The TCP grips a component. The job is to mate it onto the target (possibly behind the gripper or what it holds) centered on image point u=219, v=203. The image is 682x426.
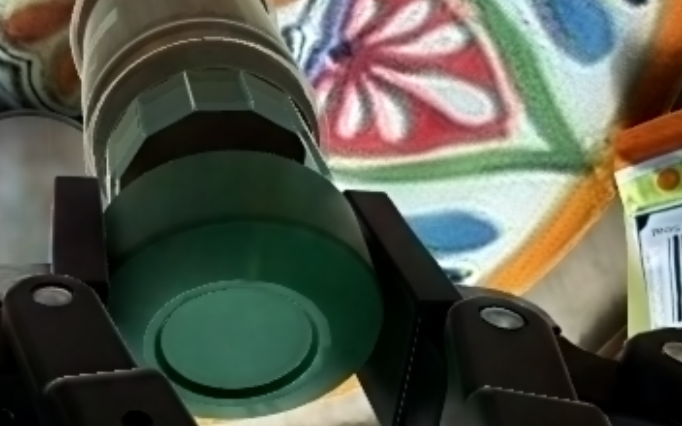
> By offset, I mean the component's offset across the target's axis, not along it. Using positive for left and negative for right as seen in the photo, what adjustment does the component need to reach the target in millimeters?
-1 mm
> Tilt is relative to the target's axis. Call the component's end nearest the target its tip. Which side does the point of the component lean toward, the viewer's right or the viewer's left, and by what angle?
The viewer's right, 5°
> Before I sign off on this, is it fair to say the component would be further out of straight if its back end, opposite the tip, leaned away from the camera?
Yes
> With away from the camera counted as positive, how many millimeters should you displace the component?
-5 mm
